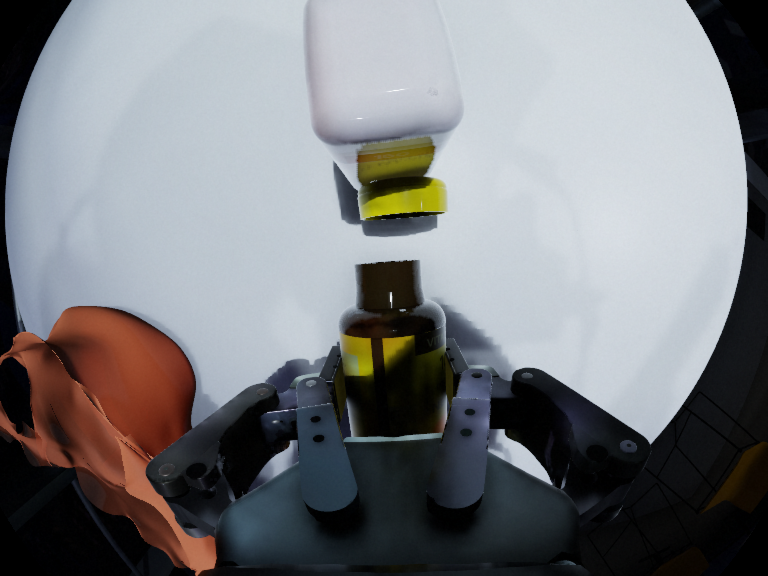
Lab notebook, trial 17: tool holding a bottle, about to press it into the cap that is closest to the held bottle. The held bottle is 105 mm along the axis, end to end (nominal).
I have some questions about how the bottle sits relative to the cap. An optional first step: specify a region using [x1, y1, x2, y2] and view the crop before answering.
[190, 130, 540, 480]
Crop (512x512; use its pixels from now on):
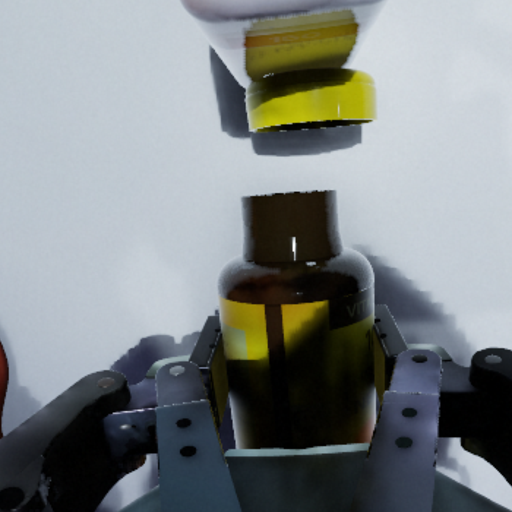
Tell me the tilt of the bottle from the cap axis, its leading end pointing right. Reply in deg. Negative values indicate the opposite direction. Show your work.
Leading end at (288, 192)
50 mm back along its center line: (299, 345)
If it were straight, that would be at (301, 341)
The difference has a component of 1.7 px left
At about 3.0 px/mm, that's 1.7 / 3.0 = 0.6 mm
Its tail end leans asin(0.6 / 50) = 1° that way, so its leading end points right
Answer: 1
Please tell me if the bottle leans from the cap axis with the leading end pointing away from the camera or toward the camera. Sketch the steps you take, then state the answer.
If it were straight, the bottle would be seen about 95° from end-on
It's seen about 91° from end-on
Its tail end leans 95 - 91 = 4° toward the camera, so its leading end points away from the camera
Answer: Away
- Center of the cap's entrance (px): (314, 125)
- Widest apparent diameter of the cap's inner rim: 119 px
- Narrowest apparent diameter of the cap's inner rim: 7 px
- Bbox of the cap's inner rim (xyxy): [255, 119, 373, 131]
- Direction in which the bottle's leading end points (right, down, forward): [-0.07, -0.99, -0.10]
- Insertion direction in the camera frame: [-0.09, -0.98, -0.17]
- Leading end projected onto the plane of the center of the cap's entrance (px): (282, 128)
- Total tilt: 4 degrees
